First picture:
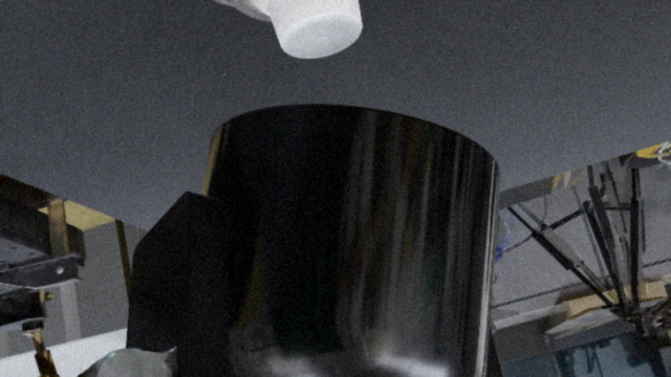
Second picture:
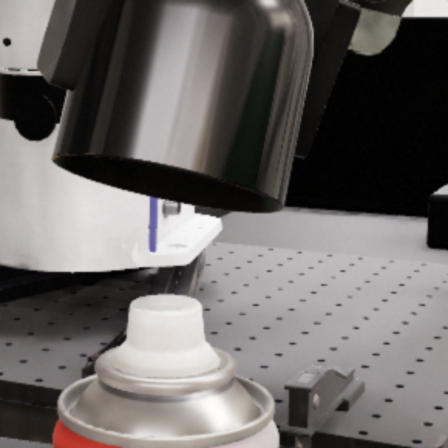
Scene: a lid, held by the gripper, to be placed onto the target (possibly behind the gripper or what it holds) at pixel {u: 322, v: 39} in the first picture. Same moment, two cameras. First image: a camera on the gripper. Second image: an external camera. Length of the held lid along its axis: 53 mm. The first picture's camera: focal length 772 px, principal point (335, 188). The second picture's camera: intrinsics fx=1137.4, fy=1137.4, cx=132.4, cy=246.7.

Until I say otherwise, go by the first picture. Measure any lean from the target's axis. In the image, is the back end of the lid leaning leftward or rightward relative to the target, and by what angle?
Leftward, 20°
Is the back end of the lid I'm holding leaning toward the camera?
Yes.
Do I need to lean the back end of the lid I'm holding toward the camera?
No.
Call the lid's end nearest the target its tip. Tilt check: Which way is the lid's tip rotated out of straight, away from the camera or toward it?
The tip is rotated 3° away from the camera.
